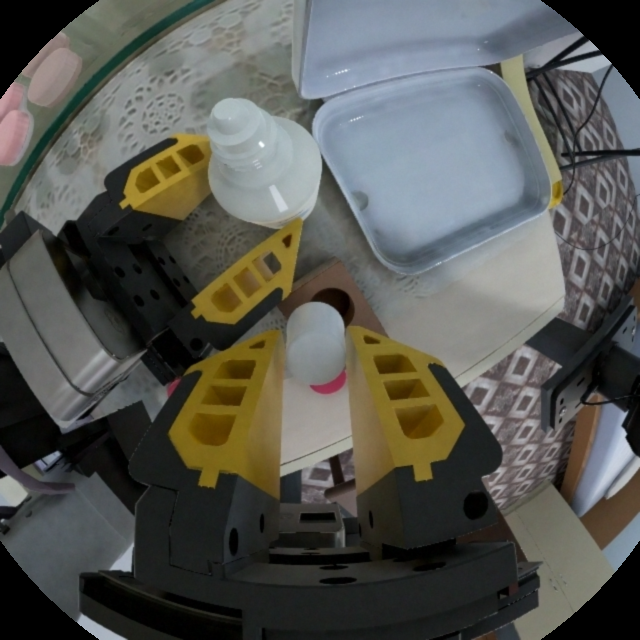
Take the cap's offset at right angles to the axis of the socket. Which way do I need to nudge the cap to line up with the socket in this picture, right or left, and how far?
Right, 9 mm
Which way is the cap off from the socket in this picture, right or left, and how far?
Left, 9 mm
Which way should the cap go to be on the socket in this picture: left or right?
right
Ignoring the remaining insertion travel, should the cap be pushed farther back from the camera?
Yes.
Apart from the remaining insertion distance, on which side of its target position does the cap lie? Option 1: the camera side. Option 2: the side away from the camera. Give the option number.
1
